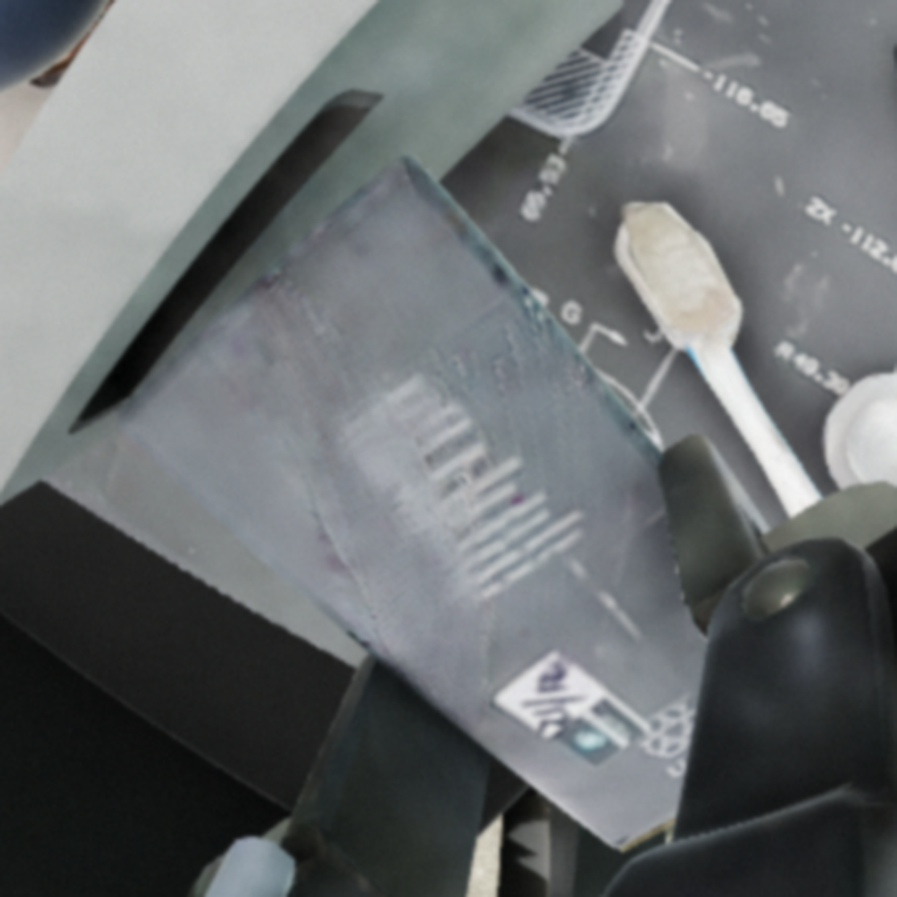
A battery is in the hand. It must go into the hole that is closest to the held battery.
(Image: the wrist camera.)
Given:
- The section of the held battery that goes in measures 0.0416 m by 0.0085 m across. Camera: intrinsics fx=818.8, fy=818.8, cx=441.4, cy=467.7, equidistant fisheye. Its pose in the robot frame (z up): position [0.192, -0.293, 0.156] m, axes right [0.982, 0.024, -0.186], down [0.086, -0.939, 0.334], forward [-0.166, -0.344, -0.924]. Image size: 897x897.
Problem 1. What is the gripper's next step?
Swing the battery's back end 12° closer to the camera, pivoting on its leading end. Twist it 11° counterclockwise, as seen from its back end. Shift the battery 2.4 mm left. Then slide it straight in.
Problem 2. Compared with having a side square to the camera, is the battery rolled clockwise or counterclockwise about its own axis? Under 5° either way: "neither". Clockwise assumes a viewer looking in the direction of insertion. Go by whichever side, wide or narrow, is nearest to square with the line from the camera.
Counterclockwise
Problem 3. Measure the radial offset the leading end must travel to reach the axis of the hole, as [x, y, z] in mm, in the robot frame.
[-1.4, -1.5, 1.4]
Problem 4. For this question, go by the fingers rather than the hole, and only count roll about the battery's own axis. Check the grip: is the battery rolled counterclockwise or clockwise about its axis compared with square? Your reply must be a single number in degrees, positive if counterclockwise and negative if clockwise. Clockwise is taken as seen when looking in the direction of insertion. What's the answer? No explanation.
-7
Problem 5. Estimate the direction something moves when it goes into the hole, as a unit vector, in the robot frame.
[-0.72, 0.70, 0.00]
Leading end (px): x=247, y=281
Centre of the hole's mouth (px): x=206, y=273
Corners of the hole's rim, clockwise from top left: x=327, y=103, x=371, y=108, x=128, y=397, x=68, y=430
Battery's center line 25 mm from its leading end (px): x=409, y=452
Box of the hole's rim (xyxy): [68, 103, 371, 430]
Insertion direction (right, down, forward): [-0.69, -0.72, -0.12]
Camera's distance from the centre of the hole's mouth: 8.5 cm
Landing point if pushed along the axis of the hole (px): x=224, y=257
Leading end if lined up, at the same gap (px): x=229, y=297
